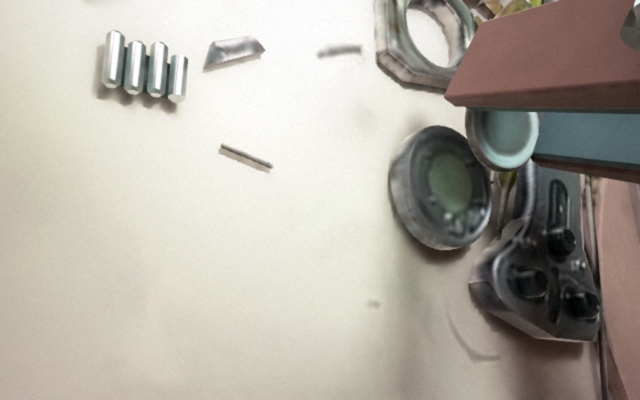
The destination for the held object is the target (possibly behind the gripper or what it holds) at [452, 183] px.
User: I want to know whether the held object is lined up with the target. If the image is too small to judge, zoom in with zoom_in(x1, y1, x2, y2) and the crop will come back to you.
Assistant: zoom_in(240, 0, 620, 380)
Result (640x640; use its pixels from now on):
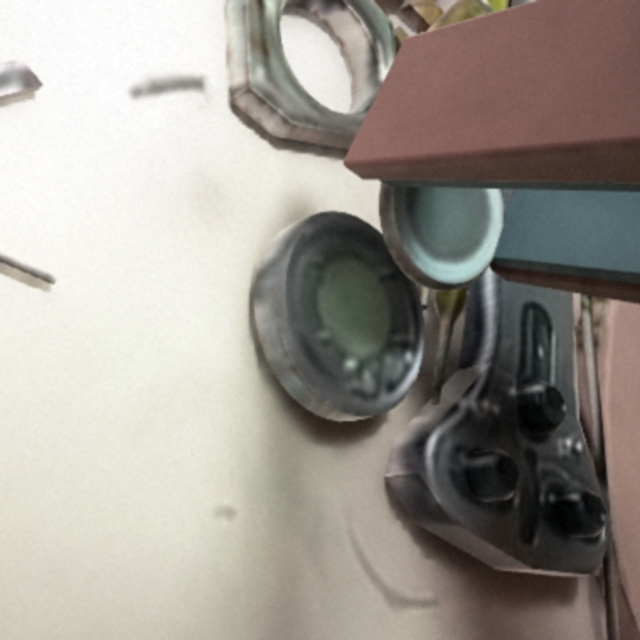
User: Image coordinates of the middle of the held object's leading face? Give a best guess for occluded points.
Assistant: (435, 211)
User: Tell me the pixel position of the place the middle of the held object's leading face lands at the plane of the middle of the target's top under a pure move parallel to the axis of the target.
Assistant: (368, 239)
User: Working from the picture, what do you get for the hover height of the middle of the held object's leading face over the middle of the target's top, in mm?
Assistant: 13.4 mm
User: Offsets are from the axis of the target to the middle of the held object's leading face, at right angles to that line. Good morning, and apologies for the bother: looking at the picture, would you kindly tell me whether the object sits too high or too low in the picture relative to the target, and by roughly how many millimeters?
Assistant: Too high, by 9.9 mm
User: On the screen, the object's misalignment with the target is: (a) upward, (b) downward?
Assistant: (a) upward
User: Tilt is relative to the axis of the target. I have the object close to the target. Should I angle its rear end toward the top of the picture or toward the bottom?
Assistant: Top
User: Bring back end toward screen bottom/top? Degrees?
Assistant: Toward screen top, 10°
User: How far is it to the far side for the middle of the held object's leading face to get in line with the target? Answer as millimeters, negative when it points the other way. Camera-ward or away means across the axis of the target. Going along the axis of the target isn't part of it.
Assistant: -8.2
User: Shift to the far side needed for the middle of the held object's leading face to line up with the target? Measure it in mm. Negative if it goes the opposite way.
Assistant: -8.2
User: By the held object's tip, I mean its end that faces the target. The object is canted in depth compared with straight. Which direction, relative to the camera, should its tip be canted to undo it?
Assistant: Toward the camera
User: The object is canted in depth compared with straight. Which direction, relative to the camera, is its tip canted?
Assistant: Away from the camera
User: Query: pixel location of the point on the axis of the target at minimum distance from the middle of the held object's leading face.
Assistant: (426, 287)
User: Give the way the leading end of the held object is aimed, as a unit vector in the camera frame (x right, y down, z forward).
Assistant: [-0.47, 0.01, 0.88]
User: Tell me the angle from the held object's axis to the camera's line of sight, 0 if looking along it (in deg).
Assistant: 47 deg
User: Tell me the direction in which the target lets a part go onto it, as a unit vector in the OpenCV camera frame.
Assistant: [-0.54, 0.22, 0.81]
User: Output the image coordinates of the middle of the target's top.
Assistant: (358, 309)
